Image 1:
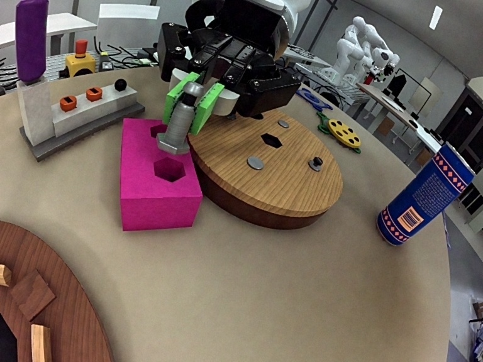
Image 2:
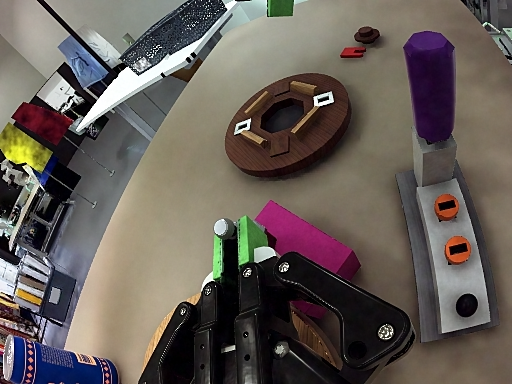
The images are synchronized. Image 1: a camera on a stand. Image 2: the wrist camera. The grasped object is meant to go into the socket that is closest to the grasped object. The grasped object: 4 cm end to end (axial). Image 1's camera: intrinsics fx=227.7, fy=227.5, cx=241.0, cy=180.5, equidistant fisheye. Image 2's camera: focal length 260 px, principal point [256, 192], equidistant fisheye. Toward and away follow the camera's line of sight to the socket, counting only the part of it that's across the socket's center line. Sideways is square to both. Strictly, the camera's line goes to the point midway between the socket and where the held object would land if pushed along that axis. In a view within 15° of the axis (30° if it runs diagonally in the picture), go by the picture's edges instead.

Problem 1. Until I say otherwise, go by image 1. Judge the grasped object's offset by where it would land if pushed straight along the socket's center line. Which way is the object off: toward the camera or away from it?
Away from the camera, 1.5 mm.

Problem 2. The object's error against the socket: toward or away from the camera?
Away

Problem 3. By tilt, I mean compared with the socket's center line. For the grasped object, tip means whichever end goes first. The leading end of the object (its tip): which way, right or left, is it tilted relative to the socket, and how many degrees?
Left, 7°

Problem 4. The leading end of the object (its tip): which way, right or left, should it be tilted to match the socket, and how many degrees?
Right, 7°

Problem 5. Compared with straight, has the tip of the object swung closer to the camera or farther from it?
closer

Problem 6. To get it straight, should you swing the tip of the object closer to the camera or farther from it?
farther

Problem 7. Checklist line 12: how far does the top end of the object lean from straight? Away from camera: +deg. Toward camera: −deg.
14°

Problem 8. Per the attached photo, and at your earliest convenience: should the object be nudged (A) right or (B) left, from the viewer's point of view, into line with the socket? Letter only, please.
A
